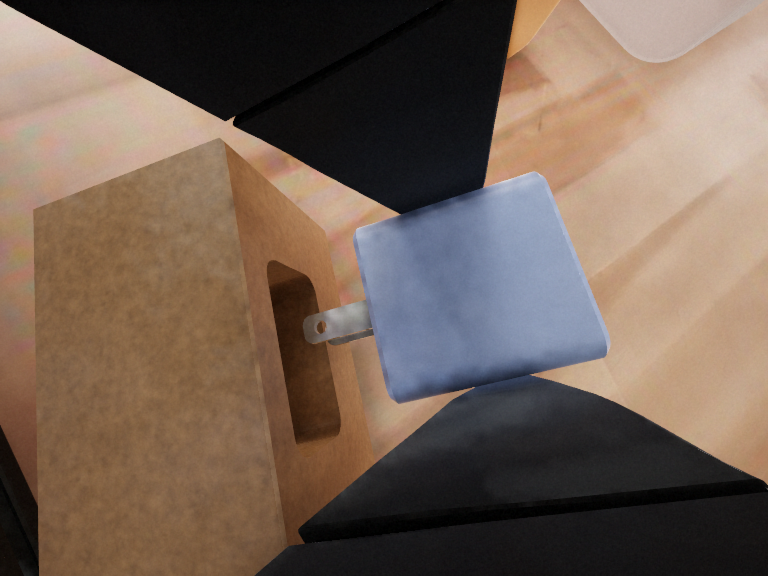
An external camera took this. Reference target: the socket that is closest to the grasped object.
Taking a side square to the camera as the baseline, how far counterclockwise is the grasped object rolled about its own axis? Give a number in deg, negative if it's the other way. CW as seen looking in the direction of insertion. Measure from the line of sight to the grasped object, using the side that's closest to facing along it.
-10
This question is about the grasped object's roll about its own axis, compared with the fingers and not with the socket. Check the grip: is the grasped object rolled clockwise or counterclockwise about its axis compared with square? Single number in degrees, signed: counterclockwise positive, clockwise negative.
-1
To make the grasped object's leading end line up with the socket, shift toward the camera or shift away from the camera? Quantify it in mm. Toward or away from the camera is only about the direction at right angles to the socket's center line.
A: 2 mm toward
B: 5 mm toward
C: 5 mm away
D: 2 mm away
B
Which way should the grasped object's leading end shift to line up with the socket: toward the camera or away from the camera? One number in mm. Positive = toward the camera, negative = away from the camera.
5
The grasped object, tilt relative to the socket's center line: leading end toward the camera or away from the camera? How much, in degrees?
away, 1°
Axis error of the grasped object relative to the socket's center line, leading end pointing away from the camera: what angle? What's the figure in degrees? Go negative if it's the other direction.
1
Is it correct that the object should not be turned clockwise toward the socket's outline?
Yes
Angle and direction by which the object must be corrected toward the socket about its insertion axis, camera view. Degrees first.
2° counterclockwise
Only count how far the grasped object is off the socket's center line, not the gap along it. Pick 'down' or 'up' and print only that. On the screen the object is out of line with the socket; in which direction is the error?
up
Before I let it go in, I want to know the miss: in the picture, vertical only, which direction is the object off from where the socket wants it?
Up
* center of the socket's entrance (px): (307, 351)
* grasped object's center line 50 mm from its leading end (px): (529, 275)
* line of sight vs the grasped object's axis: 68°
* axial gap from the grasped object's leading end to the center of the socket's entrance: 1 mm
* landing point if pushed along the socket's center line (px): (312, 334)
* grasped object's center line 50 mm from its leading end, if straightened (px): (529, 276)
